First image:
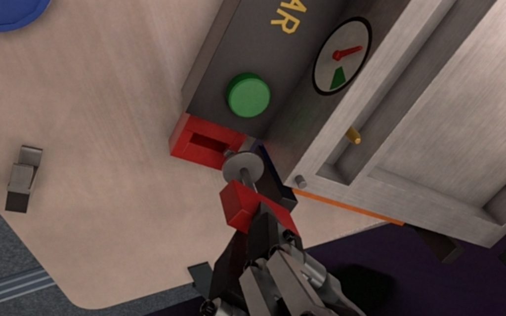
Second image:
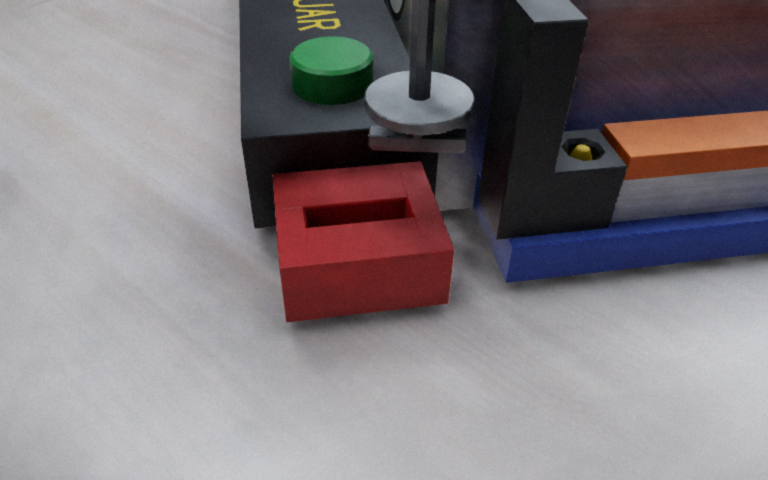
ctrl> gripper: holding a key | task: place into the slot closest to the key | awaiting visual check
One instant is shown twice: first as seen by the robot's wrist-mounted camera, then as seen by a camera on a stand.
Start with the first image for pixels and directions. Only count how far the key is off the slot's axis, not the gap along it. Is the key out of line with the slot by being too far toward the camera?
No
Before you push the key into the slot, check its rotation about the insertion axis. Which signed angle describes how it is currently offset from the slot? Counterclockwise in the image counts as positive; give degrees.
-13.0°
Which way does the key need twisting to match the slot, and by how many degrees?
Counterclockwise, 13.0°
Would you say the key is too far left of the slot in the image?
No
